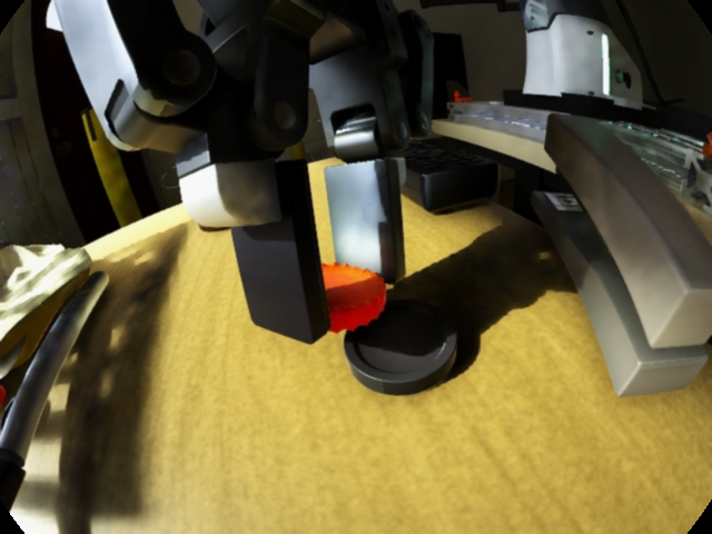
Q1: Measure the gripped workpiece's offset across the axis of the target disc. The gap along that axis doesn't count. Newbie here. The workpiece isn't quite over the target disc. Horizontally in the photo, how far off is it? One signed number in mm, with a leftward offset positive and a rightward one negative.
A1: +17.8 mm
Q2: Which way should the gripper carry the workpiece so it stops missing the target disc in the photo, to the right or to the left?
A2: It should carry it to the right.
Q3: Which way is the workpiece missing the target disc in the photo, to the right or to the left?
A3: It's missing it to the left.
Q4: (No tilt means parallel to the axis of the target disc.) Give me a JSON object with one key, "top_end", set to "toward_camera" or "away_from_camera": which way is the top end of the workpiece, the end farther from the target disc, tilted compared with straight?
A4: {"top_end": "away_from_camera"}
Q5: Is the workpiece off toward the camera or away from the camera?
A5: away from the camera
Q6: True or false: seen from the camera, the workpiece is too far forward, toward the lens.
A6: False
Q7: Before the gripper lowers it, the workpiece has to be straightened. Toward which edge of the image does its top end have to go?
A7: Left
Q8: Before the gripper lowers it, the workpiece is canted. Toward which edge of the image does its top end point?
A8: Right
